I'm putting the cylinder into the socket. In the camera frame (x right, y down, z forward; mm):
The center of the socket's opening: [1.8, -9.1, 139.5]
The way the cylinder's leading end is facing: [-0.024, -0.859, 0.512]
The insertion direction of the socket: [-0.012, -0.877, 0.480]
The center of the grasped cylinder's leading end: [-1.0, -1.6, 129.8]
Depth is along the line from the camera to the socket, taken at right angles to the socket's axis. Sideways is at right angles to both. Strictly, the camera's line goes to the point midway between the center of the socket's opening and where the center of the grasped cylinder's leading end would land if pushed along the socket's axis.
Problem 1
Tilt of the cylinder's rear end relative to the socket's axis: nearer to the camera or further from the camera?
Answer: nearer
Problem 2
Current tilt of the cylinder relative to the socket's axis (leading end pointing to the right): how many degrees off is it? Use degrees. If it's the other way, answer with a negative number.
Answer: -1
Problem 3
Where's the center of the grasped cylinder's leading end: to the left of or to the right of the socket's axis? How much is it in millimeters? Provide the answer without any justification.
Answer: left, 2.9 mm
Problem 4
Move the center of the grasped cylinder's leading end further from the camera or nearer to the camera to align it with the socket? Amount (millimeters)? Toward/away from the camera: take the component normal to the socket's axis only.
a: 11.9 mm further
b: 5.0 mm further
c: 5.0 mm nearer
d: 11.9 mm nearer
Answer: b
